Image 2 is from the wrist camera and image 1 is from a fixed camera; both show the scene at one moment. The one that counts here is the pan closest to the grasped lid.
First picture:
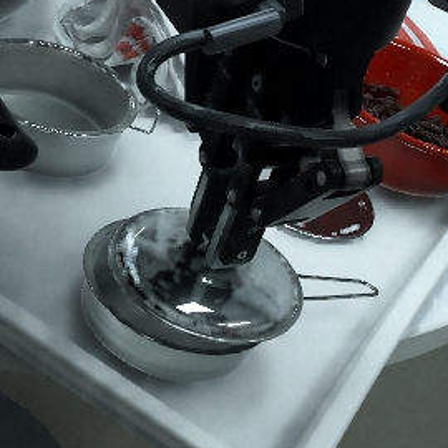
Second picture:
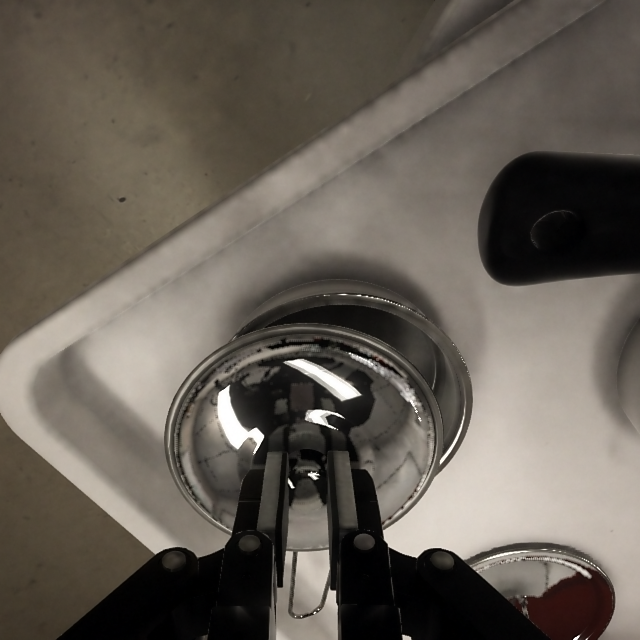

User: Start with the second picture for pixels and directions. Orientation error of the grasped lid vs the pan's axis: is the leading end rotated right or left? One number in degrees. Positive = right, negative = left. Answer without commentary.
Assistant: -1

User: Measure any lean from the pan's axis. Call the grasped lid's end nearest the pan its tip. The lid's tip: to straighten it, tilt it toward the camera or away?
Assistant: Toward, by 2°.

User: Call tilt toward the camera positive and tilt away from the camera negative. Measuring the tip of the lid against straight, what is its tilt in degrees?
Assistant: -2°

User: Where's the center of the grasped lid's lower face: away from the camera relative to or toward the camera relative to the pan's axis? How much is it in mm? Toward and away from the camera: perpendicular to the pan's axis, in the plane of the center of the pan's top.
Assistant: away, 0.6 mm
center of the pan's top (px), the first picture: [182, 280]
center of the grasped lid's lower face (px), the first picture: [206, 273]
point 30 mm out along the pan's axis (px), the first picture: [202, 233]
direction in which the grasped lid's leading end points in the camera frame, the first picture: [-0.29, 0.78, 0.56]
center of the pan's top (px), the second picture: [338, 415]
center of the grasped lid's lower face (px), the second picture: [305, 445]
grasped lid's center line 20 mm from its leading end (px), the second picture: [306, 485]
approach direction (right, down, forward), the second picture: [-0.03, -0.47, 0.88]
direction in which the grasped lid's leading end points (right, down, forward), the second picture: [-0.04, -0.44, 0.90]
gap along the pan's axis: 15.6 mm
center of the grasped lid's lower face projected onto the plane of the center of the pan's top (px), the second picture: [304, 418]
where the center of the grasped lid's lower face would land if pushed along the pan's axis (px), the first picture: [195, 298]

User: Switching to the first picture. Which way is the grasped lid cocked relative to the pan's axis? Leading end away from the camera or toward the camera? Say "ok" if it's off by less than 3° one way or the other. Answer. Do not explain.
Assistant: ok

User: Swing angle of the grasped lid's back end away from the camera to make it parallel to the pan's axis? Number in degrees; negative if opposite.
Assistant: +1
